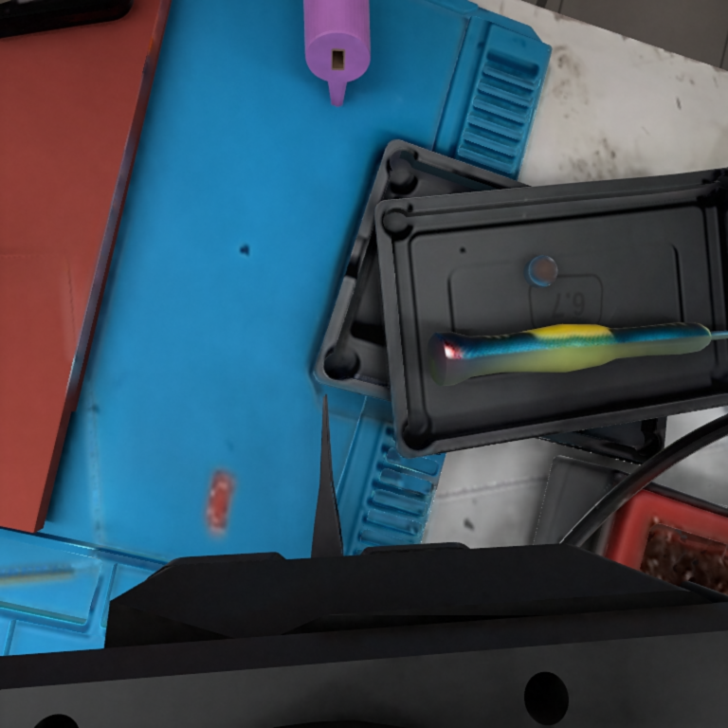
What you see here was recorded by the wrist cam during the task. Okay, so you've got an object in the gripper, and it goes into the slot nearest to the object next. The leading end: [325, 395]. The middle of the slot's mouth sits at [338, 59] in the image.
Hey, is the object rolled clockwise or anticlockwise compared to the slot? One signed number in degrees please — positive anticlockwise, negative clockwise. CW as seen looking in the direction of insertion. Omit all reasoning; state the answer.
+6
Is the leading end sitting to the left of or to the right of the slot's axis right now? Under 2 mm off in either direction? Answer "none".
left
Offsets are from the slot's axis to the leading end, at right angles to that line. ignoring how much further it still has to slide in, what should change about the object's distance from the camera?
make it farther
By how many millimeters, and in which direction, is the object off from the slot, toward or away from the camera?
2.0 mm toward the camera
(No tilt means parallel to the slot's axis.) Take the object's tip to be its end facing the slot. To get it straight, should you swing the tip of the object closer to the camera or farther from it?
farther
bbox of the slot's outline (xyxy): [332, 50, 344, 68]
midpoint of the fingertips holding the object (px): [328, 609]
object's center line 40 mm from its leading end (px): [328, 524]
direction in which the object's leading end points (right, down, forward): [-0.02, -1.00, -0.07]
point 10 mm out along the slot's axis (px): [339, 92]
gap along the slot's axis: 102.0 mm
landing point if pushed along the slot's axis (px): [315, 54]
